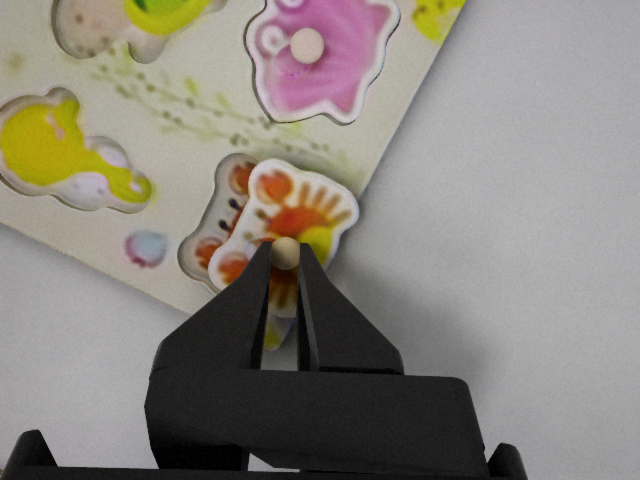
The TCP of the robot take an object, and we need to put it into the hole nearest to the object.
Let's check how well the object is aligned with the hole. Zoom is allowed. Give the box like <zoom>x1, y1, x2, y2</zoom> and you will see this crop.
<zoom>80, 100, 430, 450</zoom>
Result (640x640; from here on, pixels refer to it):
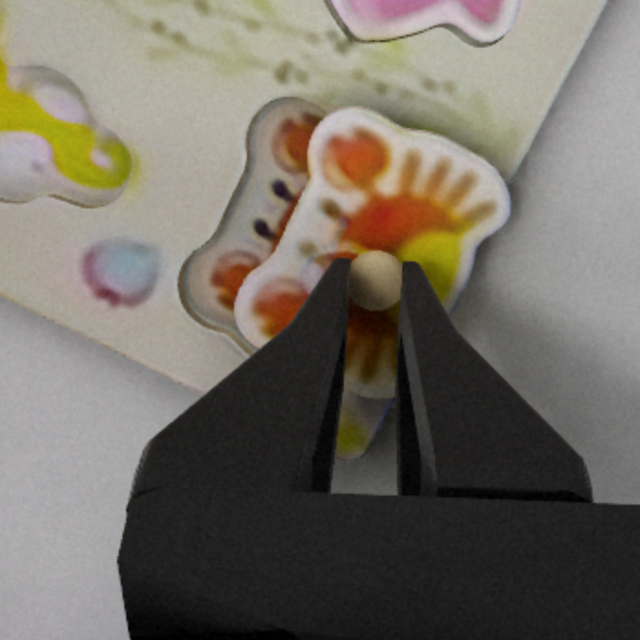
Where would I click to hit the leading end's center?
(369,254)
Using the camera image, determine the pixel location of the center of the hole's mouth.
(303,242)
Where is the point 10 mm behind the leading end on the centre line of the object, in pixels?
(369,269)
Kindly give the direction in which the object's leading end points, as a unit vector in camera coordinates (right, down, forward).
[-0.07, -0.29, 0.95]
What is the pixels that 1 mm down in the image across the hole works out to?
4.4
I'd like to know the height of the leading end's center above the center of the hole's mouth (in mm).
9.7 mm
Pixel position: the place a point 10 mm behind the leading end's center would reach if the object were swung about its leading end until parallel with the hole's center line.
(363,264)
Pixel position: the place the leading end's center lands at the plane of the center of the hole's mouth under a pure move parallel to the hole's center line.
(375,246)
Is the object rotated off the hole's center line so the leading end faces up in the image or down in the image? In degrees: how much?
Up, 6°
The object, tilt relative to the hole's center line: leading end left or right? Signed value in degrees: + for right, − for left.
-8
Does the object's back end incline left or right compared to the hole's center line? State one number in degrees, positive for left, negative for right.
-8
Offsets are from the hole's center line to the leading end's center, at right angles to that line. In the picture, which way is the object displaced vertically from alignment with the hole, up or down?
Down
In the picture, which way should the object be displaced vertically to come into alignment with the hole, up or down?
Up
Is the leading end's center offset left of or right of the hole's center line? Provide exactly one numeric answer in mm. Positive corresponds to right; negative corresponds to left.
+16.1
